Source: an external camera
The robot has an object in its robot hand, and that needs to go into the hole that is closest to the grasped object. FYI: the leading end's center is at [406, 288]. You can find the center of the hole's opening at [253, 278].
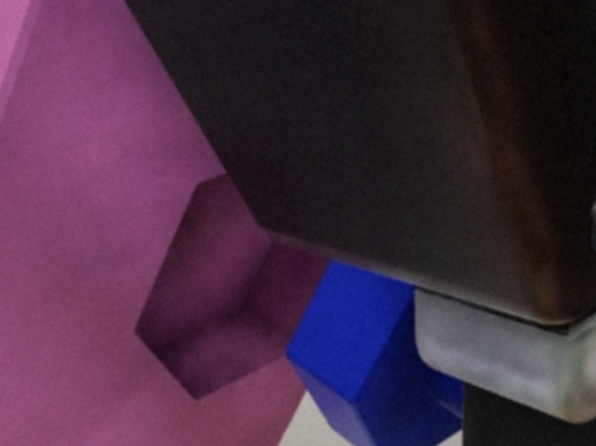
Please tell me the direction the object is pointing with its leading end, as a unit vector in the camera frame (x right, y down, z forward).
[-0.60, -0.50, 0.62]
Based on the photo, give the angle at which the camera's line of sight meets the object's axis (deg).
61°
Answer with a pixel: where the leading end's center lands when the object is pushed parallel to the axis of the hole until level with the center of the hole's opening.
[279, 214]
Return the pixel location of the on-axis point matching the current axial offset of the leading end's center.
[373, 357]
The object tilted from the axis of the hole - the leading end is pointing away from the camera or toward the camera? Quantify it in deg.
0°
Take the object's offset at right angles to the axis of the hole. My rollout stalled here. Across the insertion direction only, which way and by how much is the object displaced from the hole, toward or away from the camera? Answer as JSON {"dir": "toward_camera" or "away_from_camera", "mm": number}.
{"dir": "toward_camera", "mm": 3.4}
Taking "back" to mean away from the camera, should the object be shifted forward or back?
back
